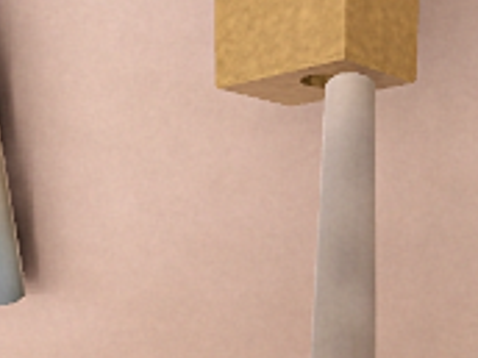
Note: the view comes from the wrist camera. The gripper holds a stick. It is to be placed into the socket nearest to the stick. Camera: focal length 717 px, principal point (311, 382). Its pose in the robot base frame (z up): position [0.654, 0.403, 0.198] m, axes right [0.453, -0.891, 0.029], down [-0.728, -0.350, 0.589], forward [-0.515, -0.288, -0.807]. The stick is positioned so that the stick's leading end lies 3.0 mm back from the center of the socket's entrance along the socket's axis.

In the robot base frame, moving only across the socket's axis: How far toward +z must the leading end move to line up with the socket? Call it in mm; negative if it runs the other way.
-7.9

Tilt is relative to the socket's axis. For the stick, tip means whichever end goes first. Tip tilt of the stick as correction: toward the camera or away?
As correction, the tip should be tilted 18° toward the camera.

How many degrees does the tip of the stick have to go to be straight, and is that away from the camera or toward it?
18°, toward the camera

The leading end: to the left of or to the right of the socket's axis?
right

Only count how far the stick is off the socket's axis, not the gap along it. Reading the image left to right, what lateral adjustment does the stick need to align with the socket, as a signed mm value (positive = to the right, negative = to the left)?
-3.7 mm

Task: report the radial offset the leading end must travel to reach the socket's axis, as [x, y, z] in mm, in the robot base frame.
[-4.9, 1.1, -7.9]

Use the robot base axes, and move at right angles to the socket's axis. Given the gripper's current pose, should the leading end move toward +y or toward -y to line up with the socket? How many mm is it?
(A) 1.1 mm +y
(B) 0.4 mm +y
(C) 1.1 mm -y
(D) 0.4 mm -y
A

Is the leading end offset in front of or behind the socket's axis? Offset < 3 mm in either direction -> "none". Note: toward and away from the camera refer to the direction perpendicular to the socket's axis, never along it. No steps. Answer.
in front

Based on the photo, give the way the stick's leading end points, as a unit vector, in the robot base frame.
[0.65, 0.27, -0.71]

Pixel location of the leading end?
(350, 87)

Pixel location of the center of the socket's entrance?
(328, 81)

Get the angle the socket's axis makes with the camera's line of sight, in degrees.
76 degrees

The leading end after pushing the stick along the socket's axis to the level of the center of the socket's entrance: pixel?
(351, 67)
